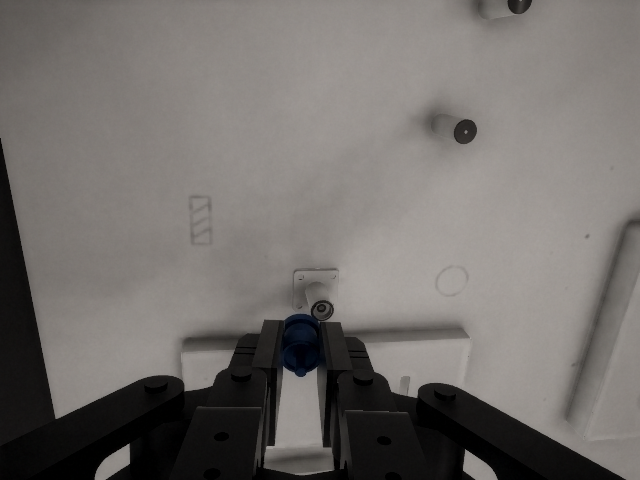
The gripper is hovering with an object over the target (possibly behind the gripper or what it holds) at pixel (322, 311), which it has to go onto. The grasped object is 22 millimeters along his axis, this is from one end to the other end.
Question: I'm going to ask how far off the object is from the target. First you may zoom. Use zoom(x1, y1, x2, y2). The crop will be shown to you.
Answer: zoom(230, 270, 350, 390)
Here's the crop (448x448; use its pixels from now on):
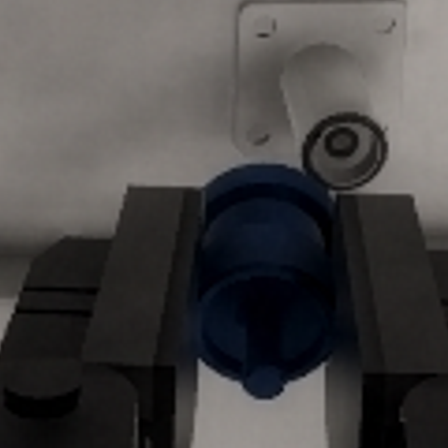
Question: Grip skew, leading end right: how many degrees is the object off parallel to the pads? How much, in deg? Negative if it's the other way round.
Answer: 0
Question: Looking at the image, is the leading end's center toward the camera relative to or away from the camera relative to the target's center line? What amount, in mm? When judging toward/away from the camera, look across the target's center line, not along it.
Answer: Away, 4 mm
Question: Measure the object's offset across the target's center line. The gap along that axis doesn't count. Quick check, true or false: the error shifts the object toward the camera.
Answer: False
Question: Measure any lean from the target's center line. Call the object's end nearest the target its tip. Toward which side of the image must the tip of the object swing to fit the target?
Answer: Left
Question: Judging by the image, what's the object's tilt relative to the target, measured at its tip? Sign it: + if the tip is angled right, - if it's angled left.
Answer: 8°
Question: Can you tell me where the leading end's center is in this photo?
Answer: (264, 224)
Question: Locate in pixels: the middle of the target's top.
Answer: (345, 154)
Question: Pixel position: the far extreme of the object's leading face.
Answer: (282, 284)
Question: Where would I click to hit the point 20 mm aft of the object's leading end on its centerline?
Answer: (261, 365)
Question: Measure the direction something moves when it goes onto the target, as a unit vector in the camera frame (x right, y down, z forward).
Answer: [-0.16, -0.36, 0.92]
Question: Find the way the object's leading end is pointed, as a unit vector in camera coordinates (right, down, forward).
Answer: [-0.02, -0.41, 0.91]
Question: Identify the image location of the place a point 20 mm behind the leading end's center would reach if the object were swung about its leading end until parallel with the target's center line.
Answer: (293, 353)
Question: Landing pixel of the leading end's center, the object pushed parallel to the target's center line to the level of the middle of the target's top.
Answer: (262, 213)
